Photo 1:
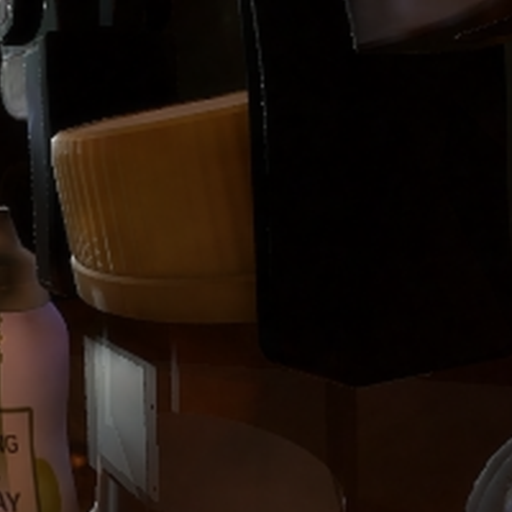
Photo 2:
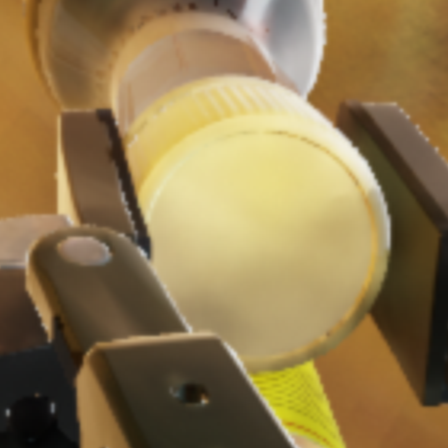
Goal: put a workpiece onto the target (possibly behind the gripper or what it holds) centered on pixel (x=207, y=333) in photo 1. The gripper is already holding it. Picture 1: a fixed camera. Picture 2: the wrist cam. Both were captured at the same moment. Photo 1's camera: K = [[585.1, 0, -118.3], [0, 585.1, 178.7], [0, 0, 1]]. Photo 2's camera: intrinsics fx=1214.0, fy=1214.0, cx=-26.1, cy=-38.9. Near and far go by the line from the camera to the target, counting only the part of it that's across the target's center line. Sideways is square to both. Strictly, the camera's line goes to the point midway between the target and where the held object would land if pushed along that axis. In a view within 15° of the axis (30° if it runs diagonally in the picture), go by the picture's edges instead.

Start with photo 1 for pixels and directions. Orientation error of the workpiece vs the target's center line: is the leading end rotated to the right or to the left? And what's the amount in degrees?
Right, 8°
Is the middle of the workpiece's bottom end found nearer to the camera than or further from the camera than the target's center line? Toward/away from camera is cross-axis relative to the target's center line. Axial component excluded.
Further
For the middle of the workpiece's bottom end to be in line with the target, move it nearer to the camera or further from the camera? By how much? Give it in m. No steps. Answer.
Nearer, 0.0024 m
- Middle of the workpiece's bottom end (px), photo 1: (222, 271)
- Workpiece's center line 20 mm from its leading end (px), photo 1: (190, 107)
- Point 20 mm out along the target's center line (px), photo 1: (202, 165)
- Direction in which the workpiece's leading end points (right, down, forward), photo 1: [0.22, 0.97, 0.07]
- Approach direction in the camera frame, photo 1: [0.07, 0.99, 0.07]
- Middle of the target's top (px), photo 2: (217, 156)
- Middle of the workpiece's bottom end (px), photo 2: (227, 197)
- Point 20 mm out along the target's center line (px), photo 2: (239, 222)
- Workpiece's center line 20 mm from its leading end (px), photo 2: (259, 249)
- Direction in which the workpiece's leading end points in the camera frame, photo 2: [0.02, -0.11, 0.99]
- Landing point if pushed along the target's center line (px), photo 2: (220, 175)
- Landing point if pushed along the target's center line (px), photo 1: (224, 328)
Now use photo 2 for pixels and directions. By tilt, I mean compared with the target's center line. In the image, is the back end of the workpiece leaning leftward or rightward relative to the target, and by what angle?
Rightward, 5°
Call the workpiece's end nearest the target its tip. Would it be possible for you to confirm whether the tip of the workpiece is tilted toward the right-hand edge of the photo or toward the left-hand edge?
It is tilted toward the left-hand edge.
